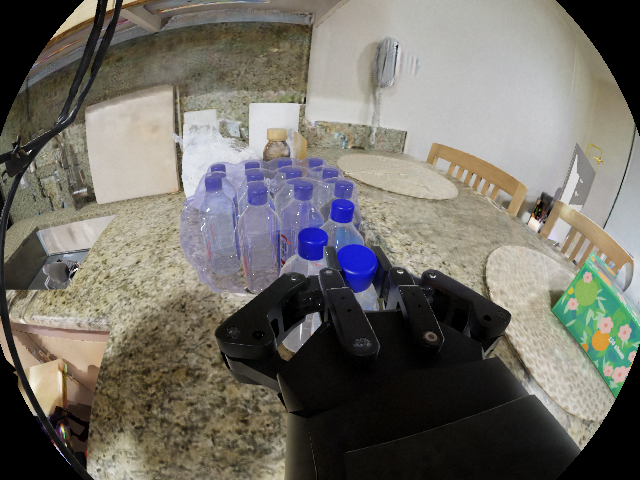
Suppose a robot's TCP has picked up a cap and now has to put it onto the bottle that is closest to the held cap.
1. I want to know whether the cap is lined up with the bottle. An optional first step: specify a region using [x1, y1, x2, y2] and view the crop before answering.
[290, 230, 390, 330]
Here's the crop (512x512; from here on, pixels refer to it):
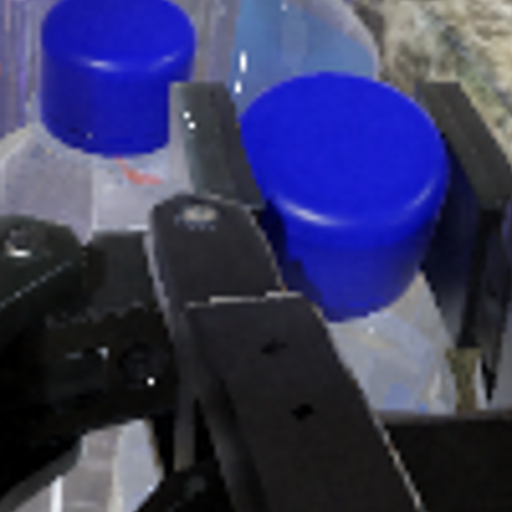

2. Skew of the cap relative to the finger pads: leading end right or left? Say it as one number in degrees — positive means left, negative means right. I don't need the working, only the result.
-1

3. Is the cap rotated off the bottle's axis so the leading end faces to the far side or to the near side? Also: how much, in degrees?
far side, 11 deg

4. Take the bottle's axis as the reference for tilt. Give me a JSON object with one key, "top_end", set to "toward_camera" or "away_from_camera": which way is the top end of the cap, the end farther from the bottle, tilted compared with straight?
{"top_end": "toward_camera"}
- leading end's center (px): (322, 236)
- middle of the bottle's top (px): (380, 296)
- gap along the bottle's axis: 7.4 mm
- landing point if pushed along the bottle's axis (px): (313, 273)
